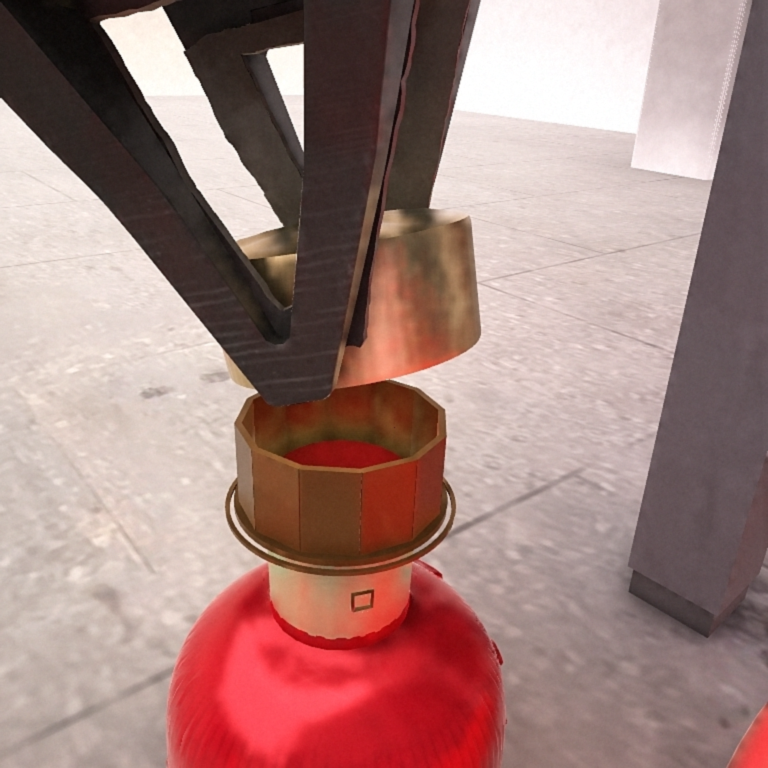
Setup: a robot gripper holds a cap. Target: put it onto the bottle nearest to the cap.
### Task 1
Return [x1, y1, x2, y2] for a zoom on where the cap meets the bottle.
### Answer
[160, 260, 540, 640]
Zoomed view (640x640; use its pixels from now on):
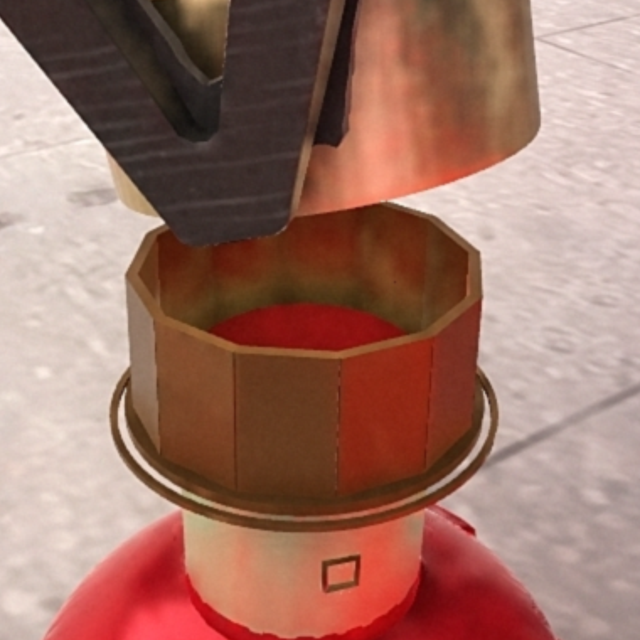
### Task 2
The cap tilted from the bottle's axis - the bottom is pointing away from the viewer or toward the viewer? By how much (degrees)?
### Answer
Toward, 9°
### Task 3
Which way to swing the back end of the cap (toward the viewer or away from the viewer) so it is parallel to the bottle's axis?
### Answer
Toward
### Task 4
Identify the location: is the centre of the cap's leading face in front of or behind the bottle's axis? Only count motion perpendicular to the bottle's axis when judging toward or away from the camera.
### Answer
In front
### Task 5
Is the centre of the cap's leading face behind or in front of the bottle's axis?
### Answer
In front
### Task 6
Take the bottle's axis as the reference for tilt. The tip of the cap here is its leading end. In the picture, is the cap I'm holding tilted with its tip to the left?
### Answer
No
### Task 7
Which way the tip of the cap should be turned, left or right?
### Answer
It should be turned to the left.
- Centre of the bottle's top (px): (308, 262)
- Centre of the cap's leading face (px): (329, 153)
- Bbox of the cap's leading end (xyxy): [117, 100, 540, 224]
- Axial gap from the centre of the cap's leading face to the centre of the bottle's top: 14 mm
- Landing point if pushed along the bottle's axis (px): (327, 266)
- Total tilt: 14°
